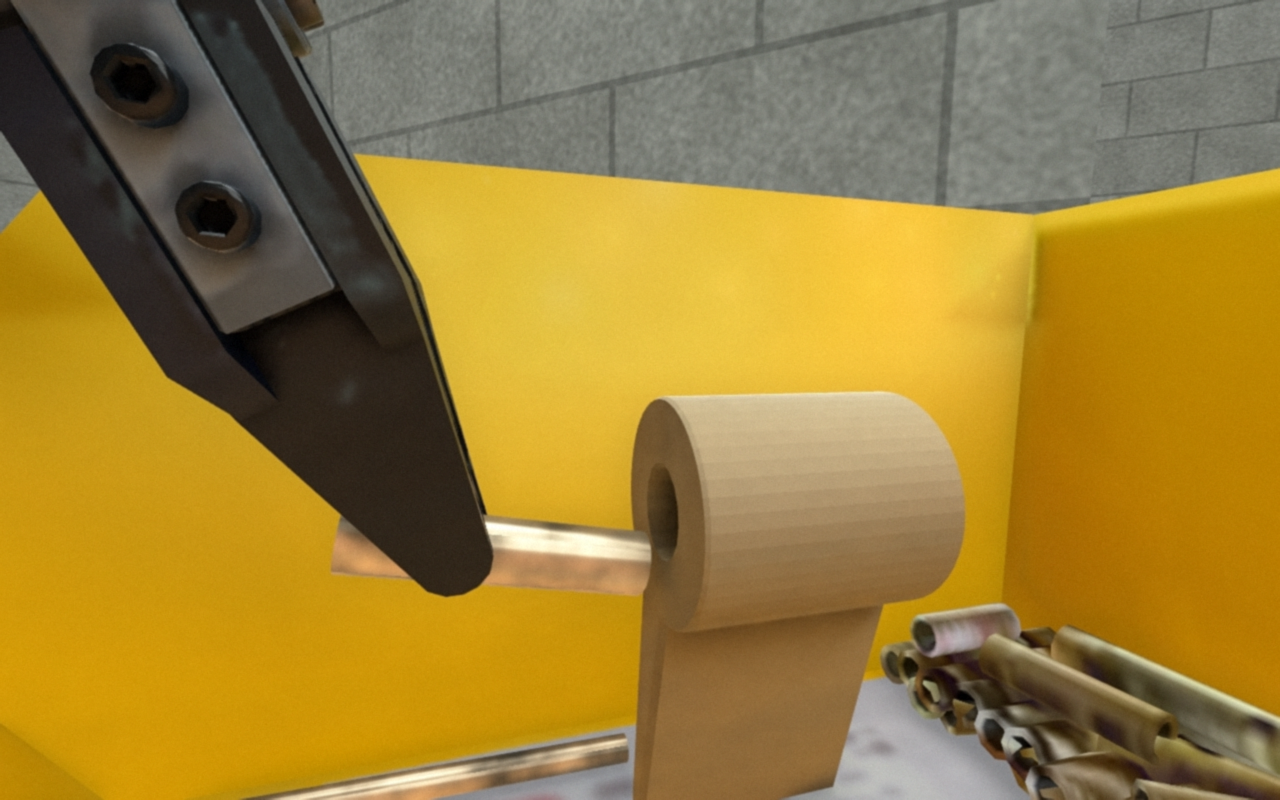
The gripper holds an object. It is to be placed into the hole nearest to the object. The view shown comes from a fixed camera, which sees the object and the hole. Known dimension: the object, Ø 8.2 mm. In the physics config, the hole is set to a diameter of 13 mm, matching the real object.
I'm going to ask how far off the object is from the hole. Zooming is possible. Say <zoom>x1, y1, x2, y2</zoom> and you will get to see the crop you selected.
<zoom>450, 410, 740, 700</zoom>
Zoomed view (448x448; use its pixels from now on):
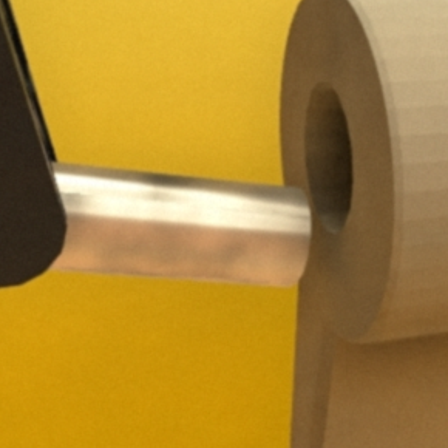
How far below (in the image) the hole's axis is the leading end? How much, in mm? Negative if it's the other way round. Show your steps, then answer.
Leading end at [293, 236], hole at [326, 156]
Gap along the axis ≈ 3.0 mm
Pushed straight in, it lands at [325, 233]
Its miss has a component of 76.3 px toward the bottom of the picture
Scale that way ≈ 11.73 px/mm
Offset = 76.3 / 11.73 = 6.5 mm
Answer: 6.5
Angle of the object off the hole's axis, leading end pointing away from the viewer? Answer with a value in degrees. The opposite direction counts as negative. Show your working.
If it were straight, the object would be seen about 74° from end-on
It's seen about 70° from end-on
Its tail end leans 74 - 70 = 4° toward the viewer, so its leading end points away from the viewer
Answer: 4
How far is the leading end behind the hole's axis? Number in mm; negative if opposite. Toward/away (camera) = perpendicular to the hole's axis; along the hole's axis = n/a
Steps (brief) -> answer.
Leading end at [293, 236], hole at [326, 156]
Gap along the axis ≈ 3.0 mm
Pushed straight in, it lands at [325, 233]
Its miss has a component of 8.6 px away from the viewer
Scale that way ≈ 3.5 px/mm
Offset = 8.6 / 3.5 = 2.5 mm
Answer: 2.5
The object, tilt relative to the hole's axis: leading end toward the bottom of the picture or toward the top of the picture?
Down
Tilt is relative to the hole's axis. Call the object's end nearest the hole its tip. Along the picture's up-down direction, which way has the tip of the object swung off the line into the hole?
Downward
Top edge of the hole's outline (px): [319, 80]
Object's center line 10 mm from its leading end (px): [181, 226]
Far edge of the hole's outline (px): [305, 161]
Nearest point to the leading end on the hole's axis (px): [294, 159]
